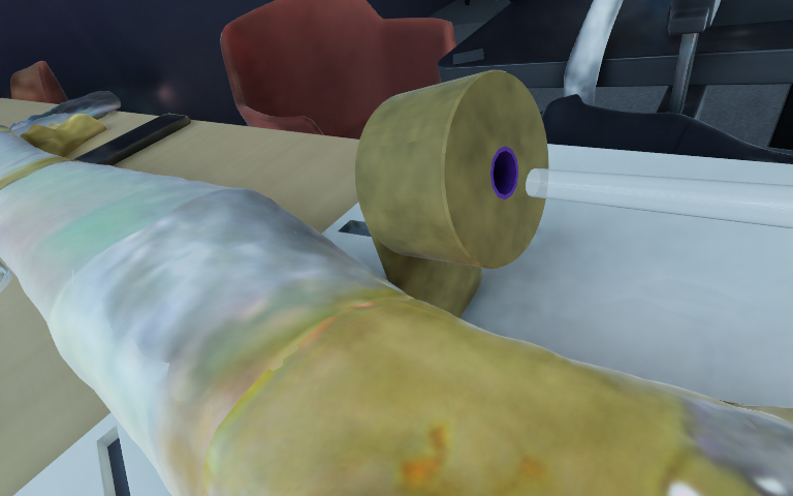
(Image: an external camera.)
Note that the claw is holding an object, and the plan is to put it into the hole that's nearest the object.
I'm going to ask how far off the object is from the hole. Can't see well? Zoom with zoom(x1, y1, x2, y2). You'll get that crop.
zoom(470, 70, 720, 320)
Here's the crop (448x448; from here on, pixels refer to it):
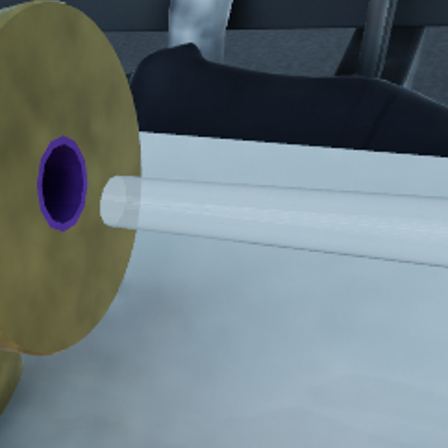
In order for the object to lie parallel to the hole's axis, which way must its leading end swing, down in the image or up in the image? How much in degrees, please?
6.1 degrees down
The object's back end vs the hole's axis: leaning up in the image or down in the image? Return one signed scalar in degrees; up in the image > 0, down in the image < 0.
-6.1
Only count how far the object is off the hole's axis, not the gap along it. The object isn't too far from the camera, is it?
Yes, it is.
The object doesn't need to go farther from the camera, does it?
No, it doesn't.
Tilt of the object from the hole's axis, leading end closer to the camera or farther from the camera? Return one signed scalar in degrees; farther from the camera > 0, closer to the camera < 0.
1.8
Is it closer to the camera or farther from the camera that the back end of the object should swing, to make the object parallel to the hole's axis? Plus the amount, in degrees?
1.8 degrees farther
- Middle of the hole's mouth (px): [63, 184]
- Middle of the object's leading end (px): [113, 201]
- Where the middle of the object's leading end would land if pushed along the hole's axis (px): [67, 202]
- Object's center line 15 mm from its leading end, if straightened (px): [249, 198]
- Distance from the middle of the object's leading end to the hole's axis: 2.5 mm
